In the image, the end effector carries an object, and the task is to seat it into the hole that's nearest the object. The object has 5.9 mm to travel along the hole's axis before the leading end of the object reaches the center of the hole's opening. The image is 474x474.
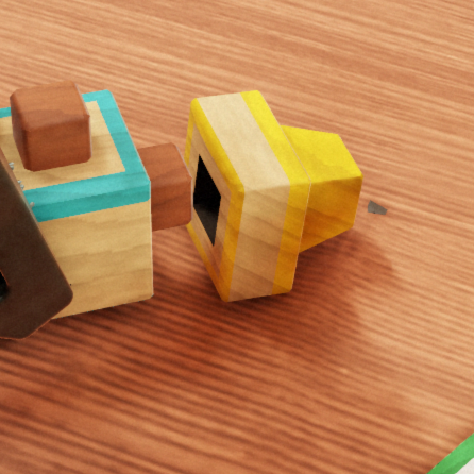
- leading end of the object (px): (185, 182)
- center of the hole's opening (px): (206, 200)
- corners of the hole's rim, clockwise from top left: (198, 153), (221, 196), (213, 247), (192, 204)
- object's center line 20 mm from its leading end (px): (90, 200)
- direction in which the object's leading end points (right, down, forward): [0.95, -0.19, 0.24]
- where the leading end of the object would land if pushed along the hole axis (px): (212, 178)
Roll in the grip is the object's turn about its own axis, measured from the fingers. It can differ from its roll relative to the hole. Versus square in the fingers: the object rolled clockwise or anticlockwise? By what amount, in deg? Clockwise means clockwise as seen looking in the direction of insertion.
1 degree anticlockwise
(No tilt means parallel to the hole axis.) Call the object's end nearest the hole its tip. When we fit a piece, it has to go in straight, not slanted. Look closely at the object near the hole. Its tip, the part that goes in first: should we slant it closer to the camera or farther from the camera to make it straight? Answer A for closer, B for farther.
B
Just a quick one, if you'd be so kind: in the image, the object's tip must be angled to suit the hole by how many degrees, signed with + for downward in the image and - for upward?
+3°
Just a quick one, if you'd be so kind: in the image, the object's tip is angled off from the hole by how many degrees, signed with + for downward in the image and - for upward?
-3°
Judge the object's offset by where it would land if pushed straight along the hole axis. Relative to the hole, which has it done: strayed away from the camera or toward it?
toward
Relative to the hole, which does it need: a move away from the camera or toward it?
away
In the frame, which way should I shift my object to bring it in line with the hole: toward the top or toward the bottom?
bottom
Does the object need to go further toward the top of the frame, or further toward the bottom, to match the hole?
Further toward the bottom
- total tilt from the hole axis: 6 degrees
